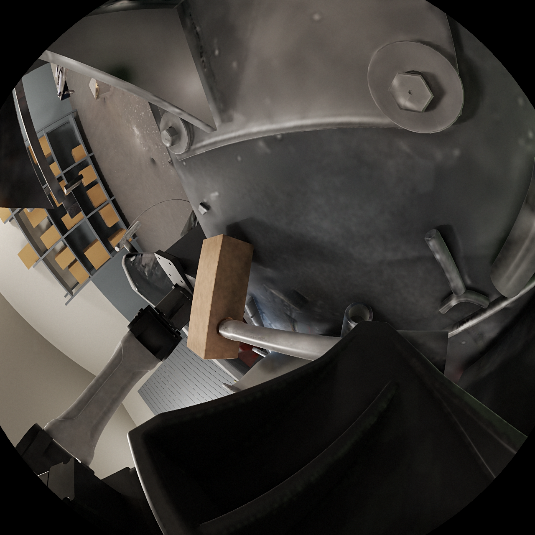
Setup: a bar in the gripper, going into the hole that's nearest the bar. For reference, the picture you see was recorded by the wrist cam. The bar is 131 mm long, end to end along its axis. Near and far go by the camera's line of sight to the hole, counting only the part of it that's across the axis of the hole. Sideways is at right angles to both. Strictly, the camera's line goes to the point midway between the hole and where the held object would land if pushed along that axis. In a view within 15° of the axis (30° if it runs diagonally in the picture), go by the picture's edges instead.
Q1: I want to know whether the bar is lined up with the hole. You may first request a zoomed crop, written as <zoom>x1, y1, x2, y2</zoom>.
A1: <zoom>190, 280, 290, 380</zoom>
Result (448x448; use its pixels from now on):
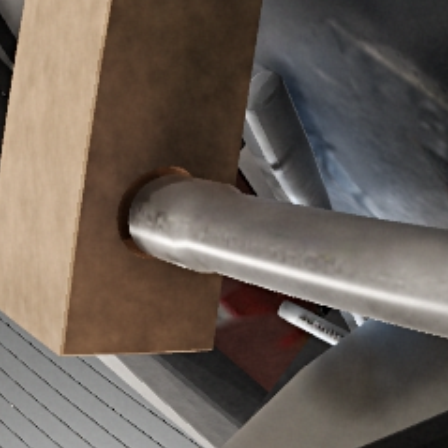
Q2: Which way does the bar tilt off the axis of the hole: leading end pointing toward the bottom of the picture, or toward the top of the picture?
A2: down
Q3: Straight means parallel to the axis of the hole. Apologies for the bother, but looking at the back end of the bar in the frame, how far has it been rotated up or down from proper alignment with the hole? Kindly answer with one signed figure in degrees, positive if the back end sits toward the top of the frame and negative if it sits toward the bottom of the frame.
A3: +4°
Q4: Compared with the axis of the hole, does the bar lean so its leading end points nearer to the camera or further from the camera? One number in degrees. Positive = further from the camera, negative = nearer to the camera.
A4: 3
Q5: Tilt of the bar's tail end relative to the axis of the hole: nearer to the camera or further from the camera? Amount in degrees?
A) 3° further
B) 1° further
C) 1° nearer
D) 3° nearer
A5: D
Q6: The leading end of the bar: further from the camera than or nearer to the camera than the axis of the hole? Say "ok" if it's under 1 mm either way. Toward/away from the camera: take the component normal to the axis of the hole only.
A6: ok
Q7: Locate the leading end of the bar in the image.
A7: x=166, y=214
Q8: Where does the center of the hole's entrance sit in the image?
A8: x=160, y=211
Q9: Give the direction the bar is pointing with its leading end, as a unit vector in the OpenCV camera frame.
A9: [-0.66, 0.10, 0.74]
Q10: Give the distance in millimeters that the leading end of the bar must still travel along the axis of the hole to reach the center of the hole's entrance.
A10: 2 mm
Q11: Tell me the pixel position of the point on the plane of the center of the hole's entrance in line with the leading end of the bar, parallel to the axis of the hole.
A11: x=159, y=211
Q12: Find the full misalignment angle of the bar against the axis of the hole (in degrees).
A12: 5°
